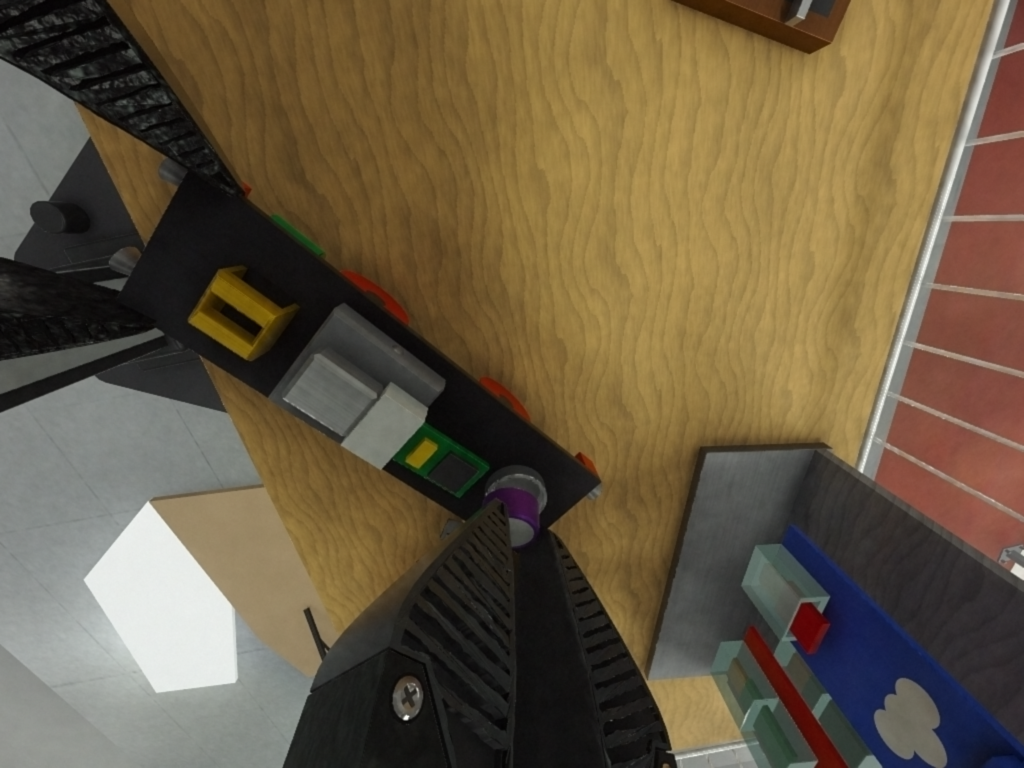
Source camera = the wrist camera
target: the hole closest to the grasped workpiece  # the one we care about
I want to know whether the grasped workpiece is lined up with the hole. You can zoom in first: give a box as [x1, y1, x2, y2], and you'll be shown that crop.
[410, 380, 590, 560]
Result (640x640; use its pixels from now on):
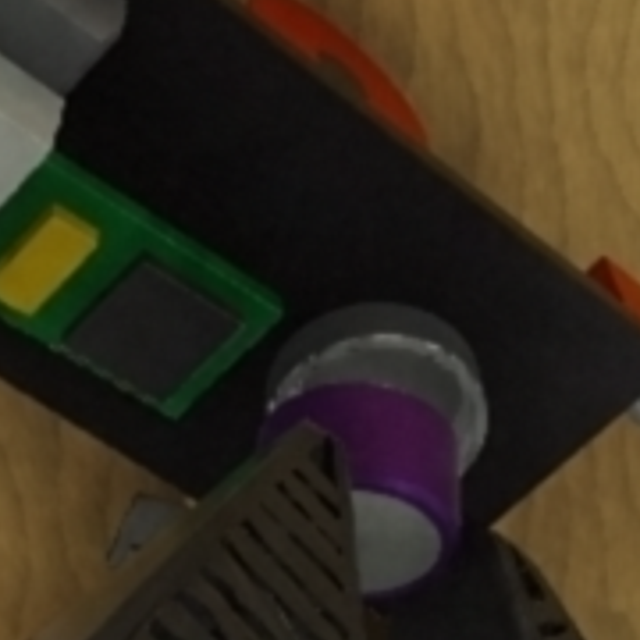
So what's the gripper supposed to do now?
Tilt the grasped workpiece's rear end 8.0 degrees right and 11.3 degrees to the near side, pivoting on its leading end. Shift the grasped workpiece 2 mm right and 11 mm to the far side. Then push it straight in.
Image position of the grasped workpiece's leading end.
[358, 442]
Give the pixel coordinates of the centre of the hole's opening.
[377, 427]
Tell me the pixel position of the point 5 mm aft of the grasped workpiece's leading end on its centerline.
[355, 491]
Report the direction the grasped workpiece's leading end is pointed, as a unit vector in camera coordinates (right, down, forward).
[0.04, -0.58, 0.81]
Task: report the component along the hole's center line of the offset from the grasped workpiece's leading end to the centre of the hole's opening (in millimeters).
15 mm
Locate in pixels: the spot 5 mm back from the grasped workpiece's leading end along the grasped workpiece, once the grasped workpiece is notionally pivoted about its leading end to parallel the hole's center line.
[362, 482]
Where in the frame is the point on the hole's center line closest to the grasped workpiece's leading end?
[391, 535]
